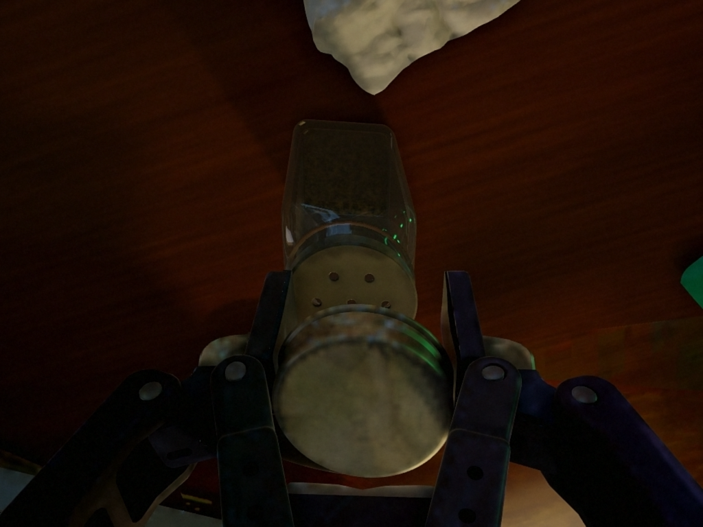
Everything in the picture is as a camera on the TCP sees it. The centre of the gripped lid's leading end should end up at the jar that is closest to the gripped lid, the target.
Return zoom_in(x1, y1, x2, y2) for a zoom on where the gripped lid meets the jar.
zoom_in(210, 170, 550, 510)
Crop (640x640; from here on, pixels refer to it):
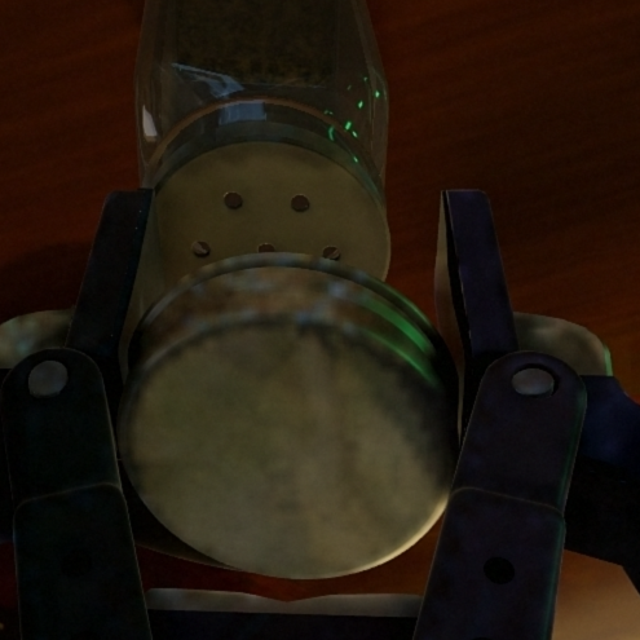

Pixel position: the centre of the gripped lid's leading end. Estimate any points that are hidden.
[293, 394]

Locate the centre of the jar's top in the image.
[265, 253]

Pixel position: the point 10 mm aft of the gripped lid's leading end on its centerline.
[291, 445]

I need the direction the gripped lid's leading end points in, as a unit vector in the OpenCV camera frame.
[0.04, -0.49, 0.87]

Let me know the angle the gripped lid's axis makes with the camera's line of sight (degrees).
40 deg

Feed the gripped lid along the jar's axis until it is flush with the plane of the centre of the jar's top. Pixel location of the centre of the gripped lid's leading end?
[277, 255]

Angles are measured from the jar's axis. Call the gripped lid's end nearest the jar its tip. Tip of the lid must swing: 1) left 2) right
1

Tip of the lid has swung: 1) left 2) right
2

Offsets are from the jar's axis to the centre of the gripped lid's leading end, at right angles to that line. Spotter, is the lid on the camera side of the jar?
No

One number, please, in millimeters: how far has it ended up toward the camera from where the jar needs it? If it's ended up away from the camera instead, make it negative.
-1 mm

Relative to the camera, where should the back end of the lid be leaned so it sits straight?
Away from the camera

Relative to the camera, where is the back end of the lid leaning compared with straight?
Toward the camera
